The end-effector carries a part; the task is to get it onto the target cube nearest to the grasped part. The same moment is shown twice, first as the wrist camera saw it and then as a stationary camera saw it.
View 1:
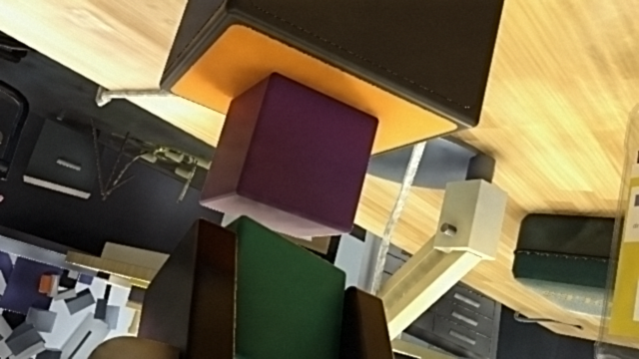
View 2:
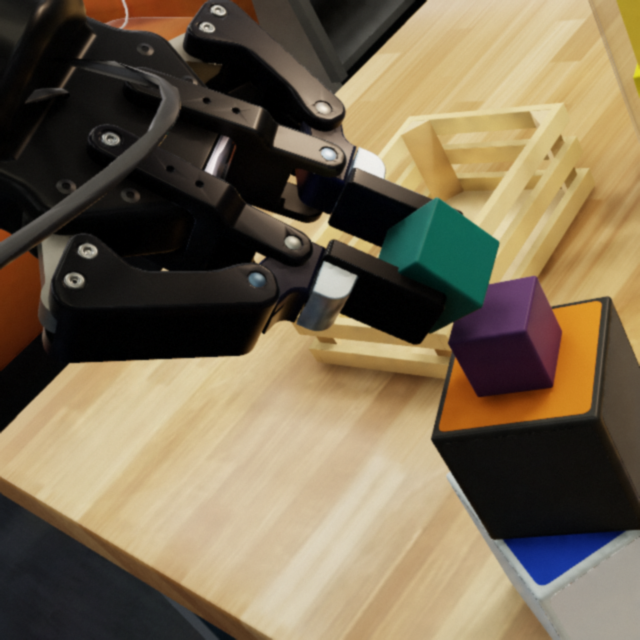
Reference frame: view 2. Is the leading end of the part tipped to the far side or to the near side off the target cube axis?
near side
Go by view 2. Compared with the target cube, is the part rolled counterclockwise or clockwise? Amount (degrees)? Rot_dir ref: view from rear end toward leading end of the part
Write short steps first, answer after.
Across its leading end, its midline runs from [455, 322] to [474, 256]
Matched to the target cube, that would run from [459, 320] to [470, 259]
So it's rolled about 9° clockwise
So: clockwise, 9°
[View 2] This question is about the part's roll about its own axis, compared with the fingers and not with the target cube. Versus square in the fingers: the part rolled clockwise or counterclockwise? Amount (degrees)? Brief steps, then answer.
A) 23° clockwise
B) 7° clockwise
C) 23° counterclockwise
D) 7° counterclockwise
Across its leading end, its midline runs from [455, 322] to [474, 256]
Square in the fingers, that would run from [458, 320] to [471, 258]
So it's rolled about 7° clockwise
So: B
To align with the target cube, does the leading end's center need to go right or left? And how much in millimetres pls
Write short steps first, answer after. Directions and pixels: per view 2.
Leading end at [465, 289], target cube at [491, 308]
Gap along the axis ≈ 10.5 mm
Pushed straight on, it lands at [478, 314]
Its miss has a component of 14.6 px left
Scale that way ≈ 3.31 px/mm
Offset = 14.6 / 3.31 = 4.4 mm
So: right, 4.4 mm
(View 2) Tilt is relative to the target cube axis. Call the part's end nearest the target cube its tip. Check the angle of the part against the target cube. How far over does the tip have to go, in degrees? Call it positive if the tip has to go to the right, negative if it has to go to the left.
-25°
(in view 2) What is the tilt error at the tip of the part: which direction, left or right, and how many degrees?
Right, 25°
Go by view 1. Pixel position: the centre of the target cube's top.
[271, 218]
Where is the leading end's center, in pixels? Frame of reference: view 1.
[257, 266]
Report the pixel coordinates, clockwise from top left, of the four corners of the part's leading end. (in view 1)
[169, 261], [243, 210], [349, 271], [269, 311]
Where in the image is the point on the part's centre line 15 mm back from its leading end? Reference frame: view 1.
[244, 337]
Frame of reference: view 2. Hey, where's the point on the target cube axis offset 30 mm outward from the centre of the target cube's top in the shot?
[454, 234]
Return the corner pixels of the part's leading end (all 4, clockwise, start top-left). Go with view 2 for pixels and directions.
[448, 271], [501, 241], [483, 308], [429, 335]
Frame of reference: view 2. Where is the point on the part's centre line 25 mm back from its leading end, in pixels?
[401, 244]
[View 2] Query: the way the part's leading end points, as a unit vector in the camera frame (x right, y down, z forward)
[0.80, 0.51, 0.32]
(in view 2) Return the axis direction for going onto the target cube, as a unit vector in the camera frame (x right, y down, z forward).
[0.45, 0.71, 0.54]
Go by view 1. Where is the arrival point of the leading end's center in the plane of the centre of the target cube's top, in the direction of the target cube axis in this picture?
[272, 215]
